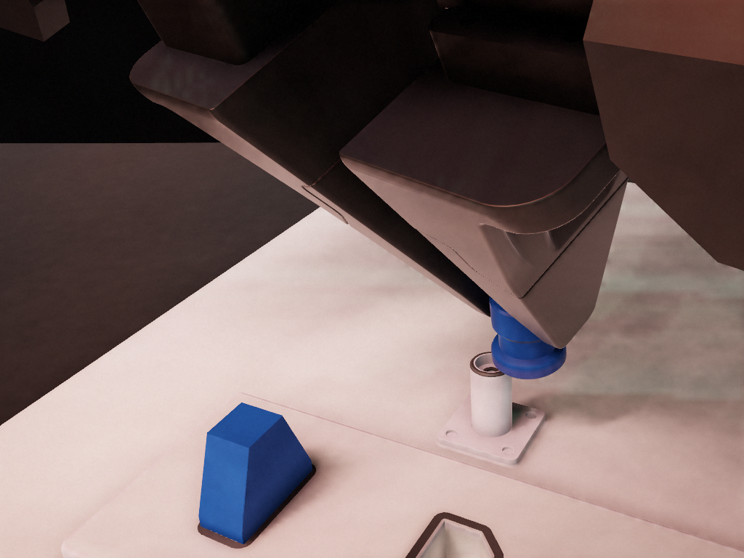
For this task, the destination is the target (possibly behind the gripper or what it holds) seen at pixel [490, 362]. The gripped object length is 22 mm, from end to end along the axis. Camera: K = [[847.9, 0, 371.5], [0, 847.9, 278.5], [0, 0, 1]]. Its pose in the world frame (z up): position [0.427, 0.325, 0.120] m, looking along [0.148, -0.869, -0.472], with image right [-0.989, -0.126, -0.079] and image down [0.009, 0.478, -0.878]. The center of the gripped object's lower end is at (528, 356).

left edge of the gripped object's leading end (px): (491, 358)
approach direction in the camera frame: [0.08, 0.88, 0.47]
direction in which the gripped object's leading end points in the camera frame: [0.15, 0.83, 0.54]
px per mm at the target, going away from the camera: 2.8
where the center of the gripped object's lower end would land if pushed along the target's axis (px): (528, 363)
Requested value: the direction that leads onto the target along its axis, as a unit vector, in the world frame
[0.00, 0.00, -1.00]
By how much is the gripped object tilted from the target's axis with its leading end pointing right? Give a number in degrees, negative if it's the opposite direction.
4
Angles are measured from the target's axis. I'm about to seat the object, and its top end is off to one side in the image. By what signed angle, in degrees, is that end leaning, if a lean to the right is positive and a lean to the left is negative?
-4°
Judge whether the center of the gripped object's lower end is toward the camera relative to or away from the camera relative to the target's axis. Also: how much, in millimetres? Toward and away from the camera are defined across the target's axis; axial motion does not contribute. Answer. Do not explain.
toward, 0.1 mm
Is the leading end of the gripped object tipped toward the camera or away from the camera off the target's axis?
away
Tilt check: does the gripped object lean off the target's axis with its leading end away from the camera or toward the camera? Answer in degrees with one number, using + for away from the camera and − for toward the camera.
5
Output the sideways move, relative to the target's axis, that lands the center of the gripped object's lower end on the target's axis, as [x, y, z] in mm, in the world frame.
[7.4, -0.2, 0.0]
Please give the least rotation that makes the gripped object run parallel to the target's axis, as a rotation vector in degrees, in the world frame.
[5, -4, 0]
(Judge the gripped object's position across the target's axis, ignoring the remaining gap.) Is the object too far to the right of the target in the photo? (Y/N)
Y
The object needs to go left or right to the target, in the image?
Left
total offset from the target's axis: 7.4 mm
